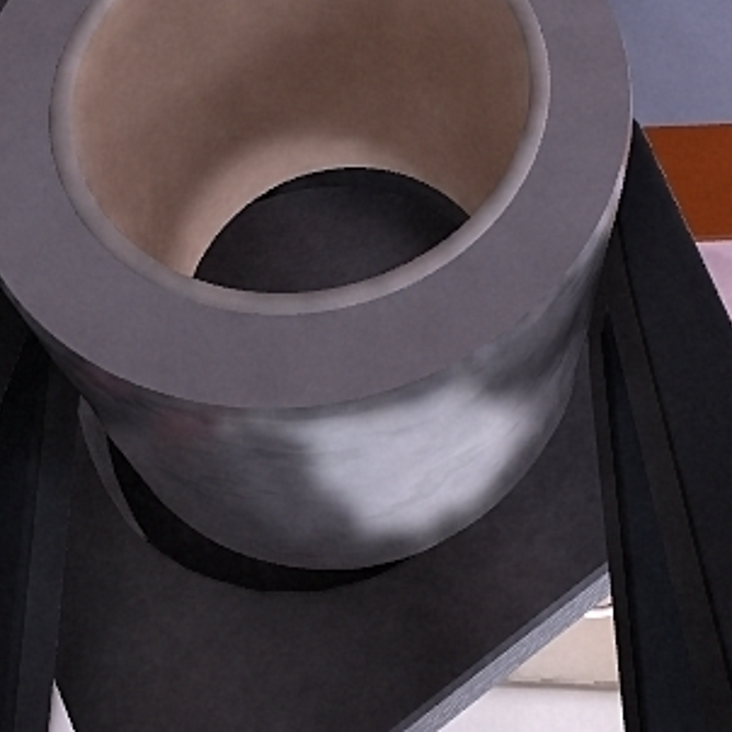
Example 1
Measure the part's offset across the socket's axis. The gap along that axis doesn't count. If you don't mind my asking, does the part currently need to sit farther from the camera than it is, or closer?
farther
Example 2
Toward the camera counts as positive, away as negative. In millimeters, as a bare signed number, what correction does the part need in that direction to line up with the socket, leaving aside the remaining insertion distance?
-6.8
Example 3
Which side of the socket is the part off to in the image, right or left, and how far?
Right, 4.3 mm
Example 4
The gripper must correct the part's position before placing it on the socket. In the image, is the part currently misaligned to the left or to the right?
To the right
